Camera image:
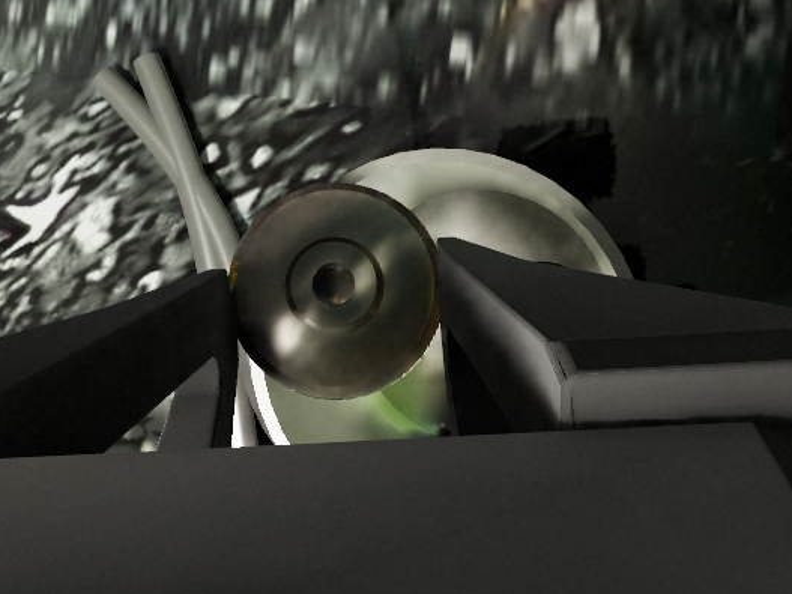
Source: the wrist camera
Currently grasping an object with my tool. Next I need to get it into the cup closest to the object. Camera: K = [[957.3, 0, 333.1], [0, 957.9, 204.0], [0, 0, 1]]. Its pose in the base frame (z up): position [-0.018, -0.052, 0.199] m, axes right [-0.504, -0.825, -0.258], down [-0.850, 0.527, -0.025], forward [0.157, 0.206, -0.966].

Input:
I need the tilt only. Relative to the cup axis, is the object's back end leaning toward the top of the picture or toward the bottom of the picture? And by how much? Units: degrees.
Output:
Up, 13.8°
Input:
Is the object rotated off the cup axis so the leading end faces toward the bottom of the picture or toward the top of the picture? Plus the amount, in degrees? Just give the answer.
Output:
Down, 13.8°
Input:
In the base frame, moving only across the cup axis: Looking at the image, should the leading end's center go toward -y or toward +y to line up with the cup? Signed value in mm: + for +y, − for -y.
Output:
-7.2
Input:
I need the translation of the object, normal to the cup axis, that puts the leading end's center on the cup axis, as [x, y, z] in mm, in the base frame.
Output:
[-14.6, -7.2, 0.0]
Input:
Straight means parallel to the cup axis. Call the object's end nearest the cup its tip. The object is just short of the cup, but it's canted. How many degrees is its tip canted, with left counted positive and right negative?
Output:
+9.9°
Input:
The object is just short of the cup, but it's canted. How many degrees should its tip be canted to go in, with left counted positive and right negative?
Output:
-9.9°
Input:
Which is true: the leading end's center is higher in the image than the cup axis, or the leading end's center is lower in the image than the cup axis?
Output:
Higher
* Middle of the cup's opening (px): (438, 349)
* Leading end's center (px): (337, 292)
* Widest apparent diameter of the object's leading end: 213 px
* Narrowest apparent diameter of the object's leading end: 208 px
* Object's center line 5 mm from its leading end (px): (334, 286)
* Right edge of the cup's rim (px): (635, 355)
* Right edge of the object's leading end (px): (444, 297)
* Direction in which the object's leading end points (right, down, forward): [0.08, 0.26, 0.96]
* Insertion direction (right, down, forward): [0.26, 0.03, 0.97]
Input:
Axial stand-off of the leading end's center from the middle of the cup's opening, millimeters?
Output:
Hard to tell from nearly end-on: roughly 0 to 15 mm. A look from the side would help.
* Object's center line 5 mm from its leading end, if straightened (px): (328, 294)
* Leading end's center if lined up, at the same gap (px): (430, 355)
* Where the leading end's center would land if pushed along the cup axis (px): (349, 289)
